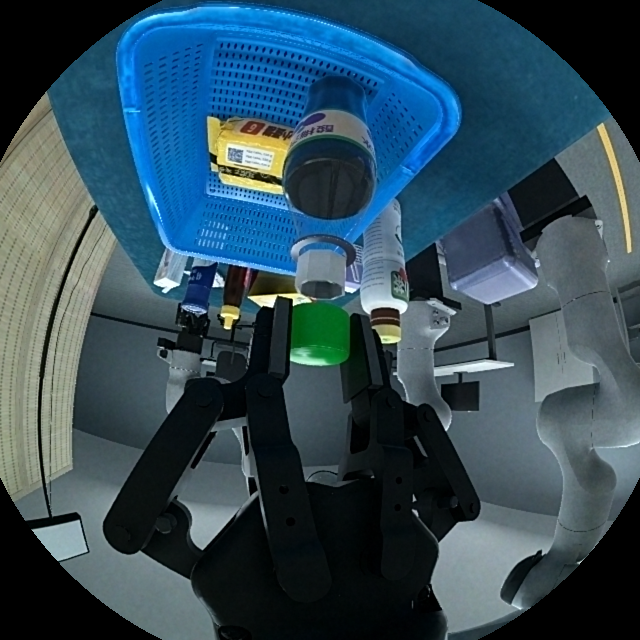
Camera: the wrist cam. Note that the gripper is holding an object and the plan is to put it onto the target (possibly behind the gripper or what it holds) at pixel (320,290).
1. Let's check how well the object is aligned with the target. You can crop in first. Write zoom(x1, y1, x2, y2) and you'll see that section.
zoom(240, 260, 390, 410)
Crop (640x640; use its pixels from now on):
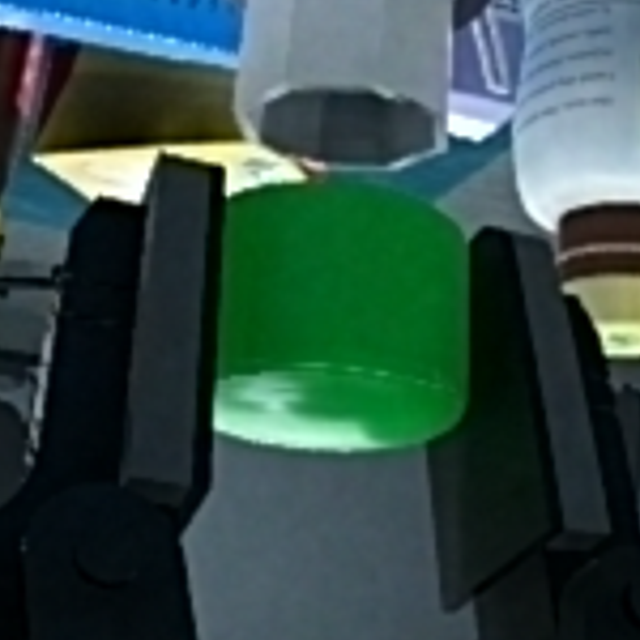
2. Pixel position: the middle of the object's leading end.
x=328, y=249
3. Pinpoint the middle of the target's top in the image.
x=342, y=130
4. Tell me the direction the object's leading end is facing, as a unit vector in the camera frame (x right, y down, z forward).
[0.05, -0.90, 0.43]
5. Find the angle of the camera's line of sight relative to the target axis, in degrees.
66°
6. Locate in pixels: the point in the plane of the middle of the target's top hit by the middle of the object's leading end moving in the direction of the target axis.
x=338, y=136
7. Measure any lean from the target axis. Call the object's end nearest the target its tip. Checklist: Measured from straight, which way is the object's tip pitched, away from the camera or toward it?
The tip is pitched 9° away from the camera.
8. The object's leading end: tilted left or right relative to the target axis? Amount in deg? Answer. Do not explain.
left, 1°
